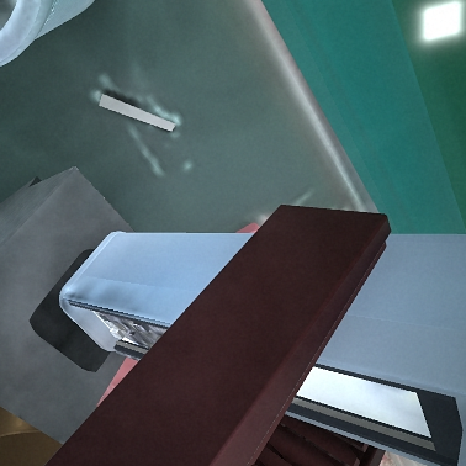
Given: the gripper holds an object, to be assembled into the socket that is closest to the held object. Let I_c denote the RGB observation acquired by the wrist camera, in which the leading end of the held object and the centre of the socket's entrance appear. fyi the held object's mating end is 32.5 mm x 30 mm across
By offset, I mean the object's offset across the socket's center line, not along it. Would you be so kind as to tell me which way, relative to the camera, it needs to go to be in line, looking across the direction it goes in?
Toward the camera
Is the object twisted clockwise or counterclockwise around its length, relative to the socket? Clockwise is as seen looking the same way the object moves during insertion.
Clockwise
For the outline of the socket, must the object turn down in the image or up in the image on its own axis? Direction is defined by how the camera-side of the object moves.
Down
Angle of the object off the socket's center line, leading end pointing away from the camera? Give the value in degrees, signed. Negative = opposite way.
-5
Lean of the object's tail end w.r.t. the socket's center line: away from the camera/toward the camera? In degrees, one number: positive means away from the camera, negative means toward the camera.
+5
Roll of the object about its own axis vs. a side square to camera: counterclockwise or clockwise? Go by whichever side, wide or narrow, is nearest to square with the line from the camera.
Clockwise
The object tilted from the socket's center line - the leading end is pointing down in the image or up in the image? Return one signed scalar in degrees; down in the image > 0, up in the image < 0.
-4
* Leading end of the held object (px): (112, 290)
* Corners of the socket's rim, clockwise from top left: (89, 241), (145, 297), (94, 377), (23, 324)
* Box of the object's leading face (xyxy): [50, 224, 160, 356]
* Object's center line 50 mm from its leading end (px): (232, 311)
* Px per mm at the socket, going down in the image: 3.0
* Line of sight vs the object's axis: 37°
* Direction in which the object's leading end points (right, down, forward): [-0.72, -0.01, 0.69]
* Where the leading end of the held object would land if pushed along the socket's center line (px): (104, 289)
